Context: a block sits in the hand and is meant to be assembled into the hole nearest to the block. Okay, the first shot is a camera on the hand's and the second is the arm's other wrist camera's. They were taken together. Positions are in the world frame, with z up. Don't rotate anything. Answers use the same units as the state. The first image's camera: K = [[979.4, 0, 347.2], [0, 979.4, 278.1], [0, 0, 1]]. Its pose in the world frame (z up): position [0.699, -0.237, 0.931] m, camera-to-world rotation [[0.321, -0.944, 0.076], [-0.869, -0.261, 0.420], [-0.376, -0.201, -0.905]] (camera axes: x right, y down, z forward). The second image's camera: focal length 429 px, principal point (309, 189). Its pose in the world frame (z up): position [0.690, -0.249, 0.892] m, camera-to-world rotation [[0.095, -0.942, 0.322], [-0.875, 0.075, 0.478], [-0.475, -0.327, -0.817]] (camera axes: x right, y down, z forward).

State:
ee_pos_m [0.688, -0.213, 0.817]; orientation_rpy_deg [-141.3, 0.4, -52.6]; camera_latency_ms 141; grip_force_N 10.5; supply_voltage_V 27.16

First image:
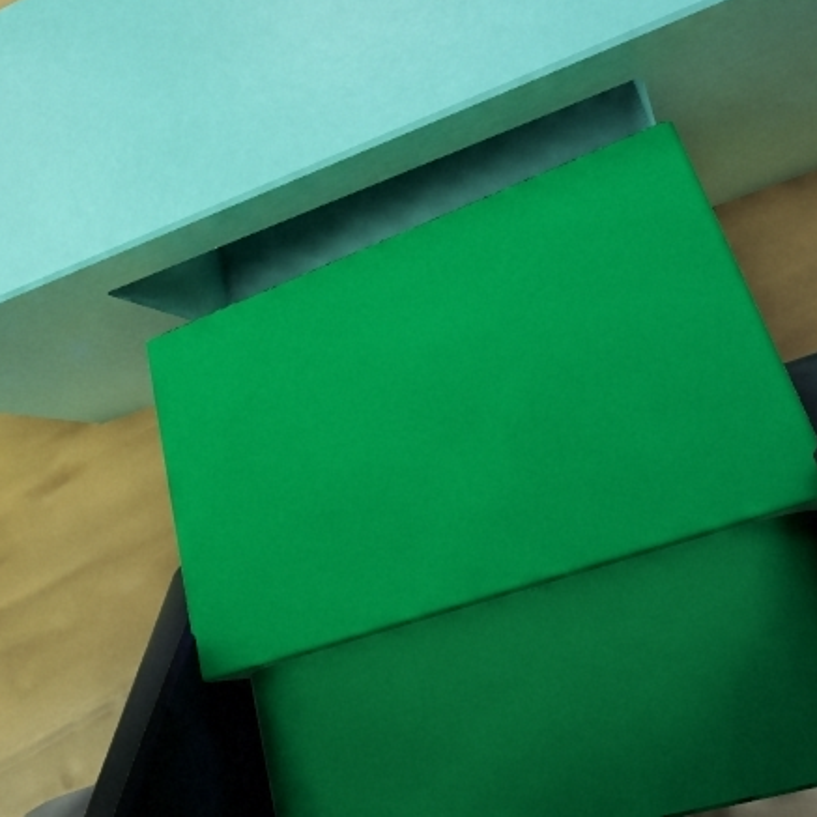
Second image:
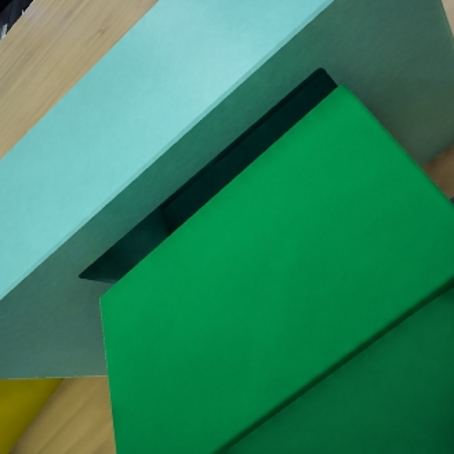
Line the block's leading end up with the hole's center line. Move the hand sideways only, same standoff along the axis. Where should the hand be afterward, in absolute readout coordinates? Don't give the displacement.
[0.687, -0.211, 0.817]
